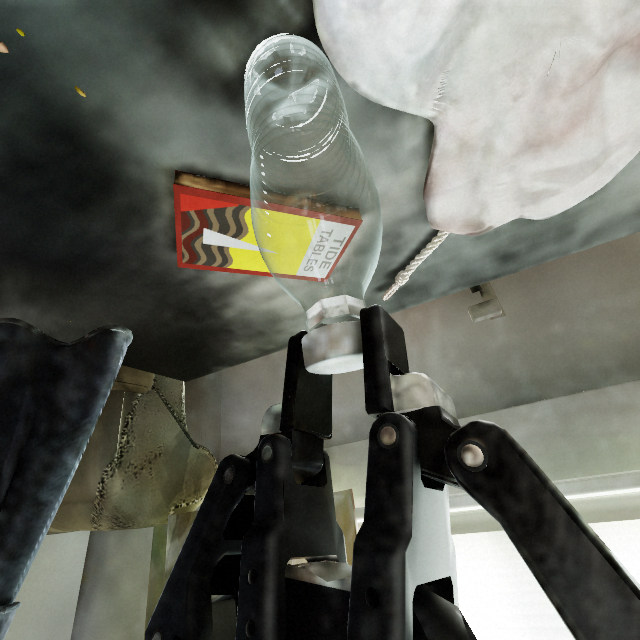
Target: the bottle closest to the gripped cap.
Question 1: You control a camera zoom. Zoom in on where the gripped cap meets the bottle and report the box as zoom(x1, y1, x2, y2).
zoom(270, 260, 390, 380)
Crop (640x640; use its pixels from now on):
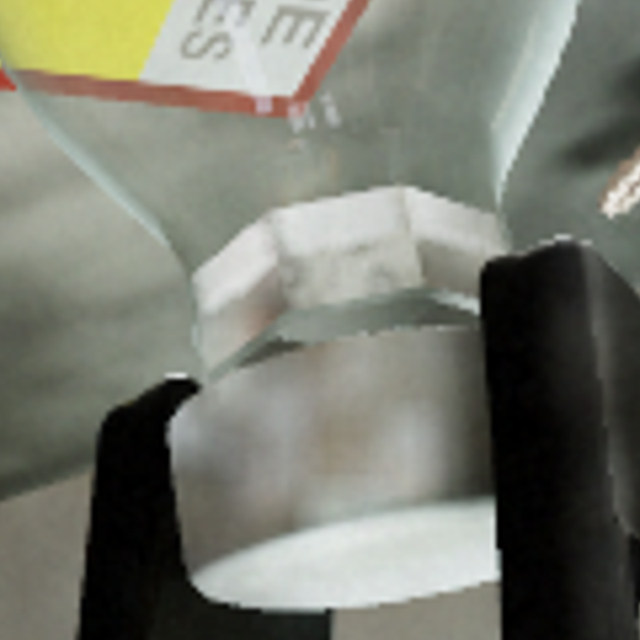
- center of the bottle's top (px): (367, 371)
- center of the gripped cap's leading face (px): (370, 402)
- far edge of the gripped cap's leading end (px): (381, 457)
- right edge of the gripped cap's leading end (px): (574, 366)
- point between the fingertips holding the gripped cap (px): (390, 383)
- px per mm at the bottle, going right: 13.5
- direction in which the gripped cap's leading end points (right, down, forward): [-0.15, -0.92, 0.36]
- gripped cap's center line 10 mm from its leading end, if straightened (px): (395, 531)
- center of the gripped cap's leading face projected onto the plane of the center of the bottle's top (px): (362, 360)
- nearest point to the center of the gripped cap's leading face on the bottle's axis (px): (375, 413)
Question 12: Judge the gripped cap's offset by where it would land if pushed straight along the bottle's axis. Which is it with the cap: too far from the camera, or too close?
Too close to the camera, 2.0 mm.
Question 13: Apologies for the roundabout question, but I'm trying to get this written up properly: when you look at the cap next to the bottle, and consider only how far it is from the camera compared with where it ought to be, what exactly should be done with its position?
Move it farther from the camera
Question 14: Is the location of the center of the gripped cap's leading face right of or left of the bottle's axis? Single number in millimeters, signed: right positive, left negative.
-0.2
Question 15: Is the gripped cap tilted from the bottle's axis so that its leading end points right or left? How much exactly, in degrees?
1° right
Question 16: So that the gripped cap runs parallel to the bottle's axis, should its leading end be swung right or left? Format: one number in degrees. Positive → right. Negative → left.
-1
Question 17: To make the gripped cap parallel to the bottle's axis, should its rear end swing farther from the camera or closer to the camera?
closer
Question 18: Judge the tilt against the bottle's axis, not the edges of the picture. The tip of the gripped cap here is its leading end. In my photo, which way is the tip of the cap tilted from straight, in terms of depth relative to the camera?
Toward the camera
